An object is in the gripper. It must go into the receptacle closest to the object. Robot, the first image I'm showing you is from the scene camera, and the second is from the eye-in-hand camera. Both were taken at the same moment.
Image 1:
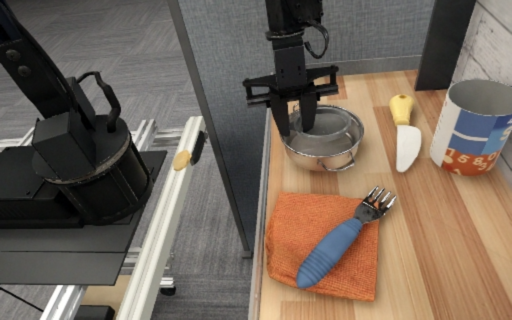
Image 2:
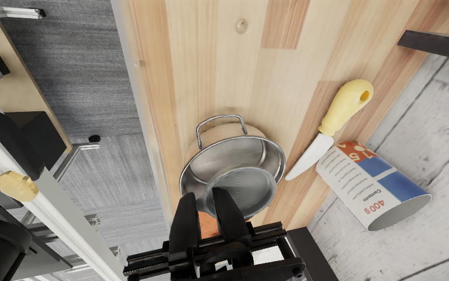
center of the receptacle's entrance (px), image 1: (320, 128)
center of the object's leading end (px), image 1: (322, 127)
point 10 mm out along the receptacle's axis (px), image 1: (320, 121)
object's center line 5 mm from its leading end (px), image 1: (322, 123)
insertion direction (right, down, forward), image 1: [0.14, 0.71, 0.69]
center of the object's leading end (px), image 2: (238, 189)
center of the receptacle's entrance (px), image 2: (235, 180)
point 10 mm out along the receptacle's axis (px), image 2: (238, 190)
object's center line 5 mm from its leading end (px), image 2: (239, 194)
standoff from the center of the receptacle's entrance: 6.0 mm
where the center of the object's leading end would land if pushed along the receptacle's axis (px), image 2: (236, 184)
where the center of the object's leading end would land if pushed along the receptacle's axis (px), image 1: (322, 131)

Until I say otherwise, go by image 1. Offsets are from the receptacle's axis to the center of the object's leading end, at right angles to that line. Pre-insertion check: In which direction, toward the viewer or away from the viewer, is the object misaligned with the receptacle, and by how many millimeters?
Toward the viewer, 5.2 mm

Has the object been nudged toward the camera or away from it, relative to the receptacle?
Toward it

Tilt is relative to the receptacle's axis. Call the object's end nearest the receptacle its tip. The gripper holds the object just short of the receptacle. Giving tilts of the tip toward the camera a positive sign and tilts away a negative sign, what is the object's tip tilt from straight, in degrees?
+6°

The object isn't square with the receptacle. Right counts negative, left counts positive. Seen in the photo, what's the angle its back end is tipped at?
3°

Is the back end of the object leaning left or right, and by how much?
Left, 3°

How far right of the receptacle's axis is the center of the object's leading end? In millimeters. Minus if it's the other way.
+1.9
